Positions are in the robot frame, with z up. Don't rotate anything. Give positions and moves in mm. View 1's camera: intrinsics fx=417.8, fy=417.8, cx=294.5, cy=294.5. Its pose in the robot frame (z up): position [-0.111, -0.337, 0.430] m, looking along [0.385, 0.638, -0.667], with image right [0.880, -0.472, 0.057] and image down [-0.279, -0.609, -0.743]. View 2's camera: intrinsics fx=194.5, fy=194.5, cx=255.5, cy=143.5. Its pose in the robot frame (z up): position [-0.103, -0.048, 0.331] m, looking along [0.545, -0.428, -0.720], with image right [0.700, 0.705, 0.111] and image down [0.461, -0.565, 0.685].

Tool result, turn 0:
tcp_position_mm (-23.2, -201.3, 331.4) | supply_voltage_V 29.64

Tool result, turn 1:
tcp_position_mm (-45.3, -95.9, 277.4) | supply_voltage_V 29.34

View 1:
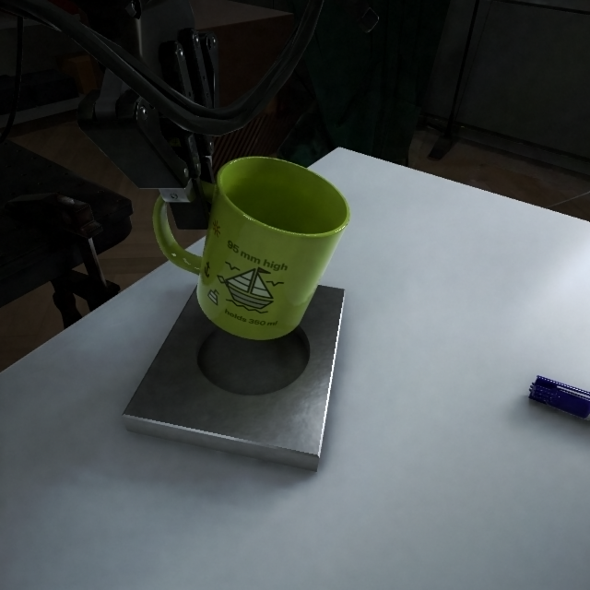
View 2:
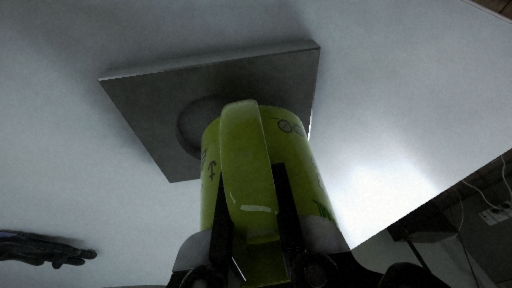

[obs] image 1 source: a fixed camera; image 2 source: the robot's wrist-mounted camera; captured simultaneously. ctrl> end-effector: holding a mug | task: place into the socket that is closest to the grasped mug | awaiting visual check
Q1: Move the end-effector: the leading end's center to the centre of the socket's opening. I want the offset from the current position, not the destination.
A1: (-11.0, -27.4, -24.4)
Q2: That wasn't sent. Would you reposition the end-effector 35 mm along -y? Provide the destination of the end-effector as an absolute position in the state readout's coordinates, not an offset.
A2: (-45.3, -130.9, 277.4)
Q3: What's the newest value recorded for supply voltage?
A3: 29.34 V
